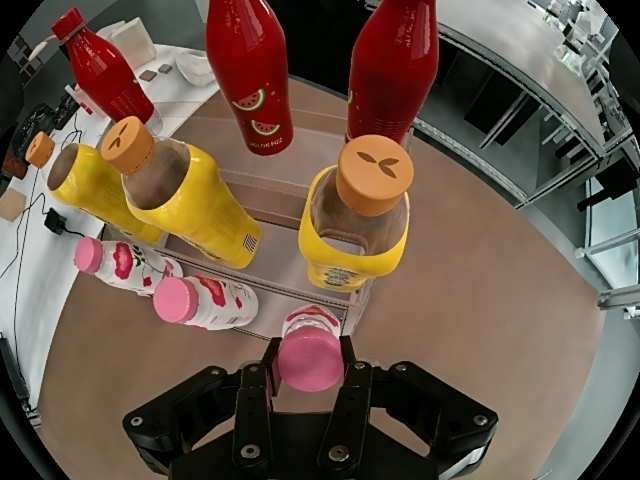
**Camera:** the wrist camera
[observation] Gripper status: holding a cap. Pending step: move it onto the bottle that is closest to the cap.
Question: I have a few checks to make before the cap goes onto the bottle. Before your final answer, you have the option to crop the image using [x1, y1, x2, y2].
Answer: [270, 290, 370, 390]
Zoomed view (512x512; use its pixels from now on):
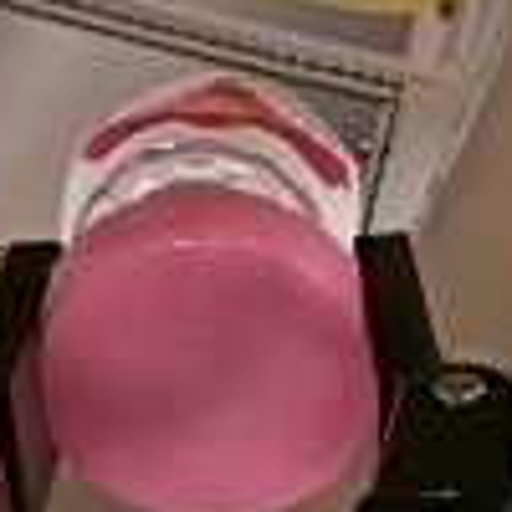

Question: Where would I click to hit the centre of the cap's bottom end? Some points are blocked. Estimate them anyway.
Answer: [208, 342]

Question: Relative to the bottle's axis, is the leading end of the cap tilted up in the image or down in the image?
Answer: up

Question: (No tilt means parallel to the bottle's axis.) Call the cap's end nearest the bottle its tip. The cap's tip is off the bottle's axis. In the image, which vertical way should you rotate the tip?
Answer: Down

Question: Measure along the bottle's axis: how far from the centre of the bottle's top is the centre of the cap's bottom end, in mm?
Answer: Hard to tell when looking along the axis: roughly 29 to 49 mm. A look from the side would settle it.

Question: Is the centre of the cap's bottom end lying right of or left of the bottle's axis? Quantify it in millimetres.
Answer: 2.8 mm right

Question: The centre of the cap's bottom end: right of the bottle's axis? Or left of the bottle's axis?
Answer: right

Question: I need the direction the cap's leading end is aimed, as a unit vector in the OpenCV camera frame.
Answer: [0.01, -0.01, 1.00]

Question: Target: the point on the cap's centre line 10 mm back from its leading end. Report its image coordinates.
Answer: [204, 381]

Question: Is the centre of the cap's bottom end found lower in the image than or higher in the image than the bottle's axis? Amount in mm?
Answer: 2.2 mm lower

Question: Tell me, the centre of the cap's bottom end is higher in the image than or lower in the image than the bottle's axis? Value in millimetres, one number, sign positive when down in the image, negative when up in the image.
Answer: +2.2

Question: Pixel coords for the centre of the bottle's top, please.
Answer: [196, 283]

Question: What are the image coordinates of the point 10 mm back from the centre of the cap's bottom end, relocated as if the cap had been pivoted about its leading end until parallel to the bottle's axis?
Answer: [205, 359]

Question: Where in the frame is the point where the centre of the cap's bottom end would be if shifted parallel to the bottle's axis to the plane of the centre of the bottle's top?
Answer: [215, 298]

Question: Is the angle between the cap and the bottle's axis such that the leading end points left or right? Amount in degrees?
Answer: 1 degree right

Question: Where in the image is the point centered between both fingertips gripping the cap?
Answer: [212, 306]
